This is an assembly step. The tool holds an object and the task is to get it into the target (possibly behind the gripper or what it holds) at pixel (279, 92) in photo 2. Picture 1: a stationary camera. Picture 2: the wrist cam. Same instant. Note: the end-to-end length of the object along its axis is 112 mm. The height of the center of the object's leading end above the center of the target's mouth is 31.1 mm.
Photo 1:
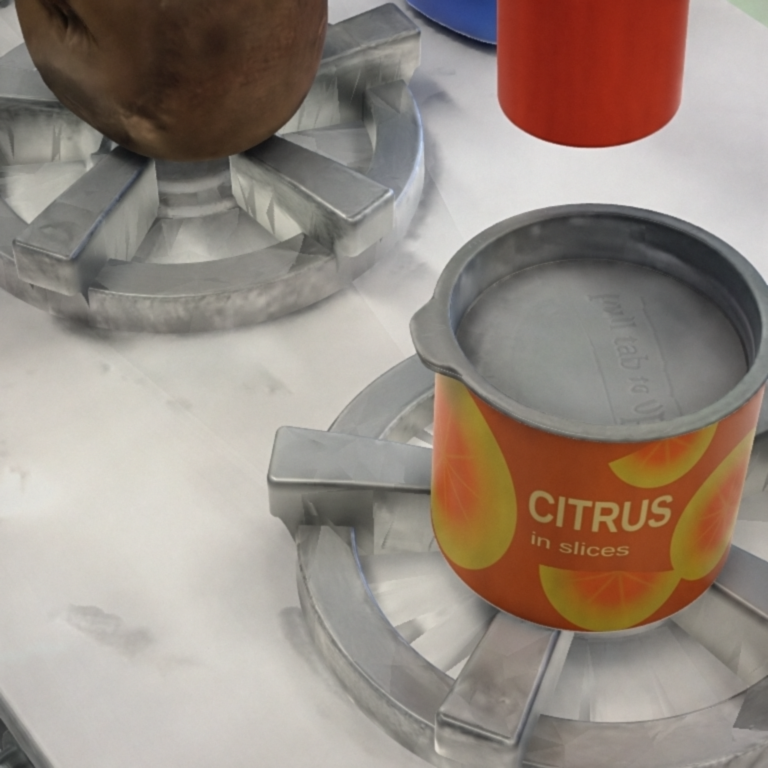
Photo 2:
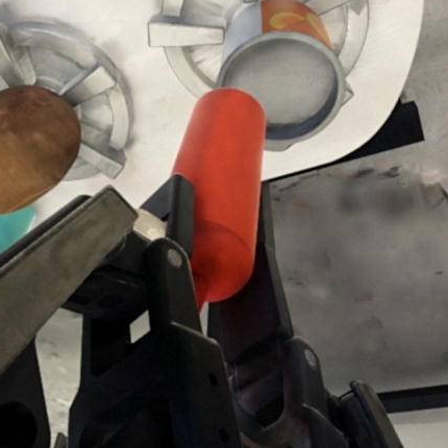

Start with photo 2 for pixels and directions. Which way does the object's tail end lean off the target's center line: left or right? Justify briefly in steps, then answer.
Leading end at (228, 118)
50 mm back along its center line: (213, 189)
If it were straight, that would be at (225, 188)
The difference has a component of 11.9 px left
At about 2.66 px/mm, that's 11.9 / 2.66 = 4.5 mm
Its tail end leans asin(4.5 / 50) = 5° that way, so its leading end points right
Final answer: left

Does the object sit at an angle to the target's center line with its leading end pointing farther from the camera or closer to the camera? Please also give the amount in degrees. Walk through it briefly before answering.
If it were straight, the object would be seen about 32° from end-on
It's seen about 33° from end-on
Its tail end leans 33 - 32 = 1° farther from the camera, so its leading end points closer to the camera
Final answer: closer, 1°

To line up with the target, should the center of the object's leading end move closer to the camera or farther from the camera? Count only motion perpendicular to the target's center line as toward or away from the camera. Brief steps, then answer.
Photo 2: leading end at (228, 118), target at (279, 92)
Photo 1: leading end at (588, 101), target at (605, 314)
Let g be the gap along the axis, d the offset away from photo 2's camera, and s the offset to the right in photo 2
s ≈ -25.0 mm
In photo 2 it looks 8.6 mm out along the axis: 0.48 g + 0.87 d + 0.09 s = 8.6
In photo 1 it looks 39.3 mm out along the axis: 0.73 g - 0.32 d - 0.61 s = 39.3
Solving: g = 30.9 mm, d = -4.6 mm
Final answer: farther
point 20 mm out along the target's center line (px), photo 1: (614, 234)
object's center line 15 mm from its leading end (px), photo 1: (591, 30)
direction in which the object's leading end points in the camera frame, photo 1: [0.04, 0.75, 0.66]
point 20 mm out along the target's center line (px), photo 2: (282, 112)
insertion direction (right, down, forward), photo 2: [0.09, -0.55, 0.83]
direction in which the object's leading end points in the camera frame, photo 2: [0.18, -0.56, 0.81]
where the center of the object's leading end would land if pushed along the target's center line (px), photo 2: (230, 87)
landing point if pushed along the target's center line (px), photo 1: (576, 226)
